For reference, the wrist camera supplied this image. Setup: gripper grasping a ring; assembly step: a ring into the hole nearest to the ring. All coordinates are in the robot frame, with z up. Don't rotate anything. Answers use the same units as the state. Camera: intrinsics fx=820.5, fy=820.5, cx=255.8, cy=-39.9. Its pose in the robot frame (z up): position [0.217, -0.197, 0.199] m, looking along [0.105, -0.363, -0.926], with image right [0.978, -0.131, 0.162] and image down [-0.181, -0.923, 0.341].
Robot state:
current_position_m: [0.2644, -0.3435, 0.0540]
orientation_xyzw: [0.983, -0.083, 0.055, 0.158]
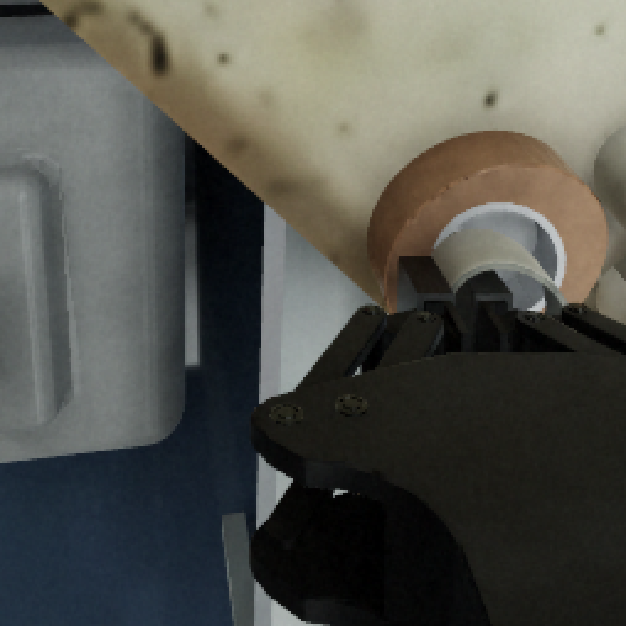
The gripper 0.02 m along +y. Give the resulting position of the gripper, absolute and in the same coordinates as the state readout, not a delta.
[0.2644, -0.3235, 0.0540]
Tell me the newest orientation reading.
[0.983, -0.083, 0.055, 0.158]
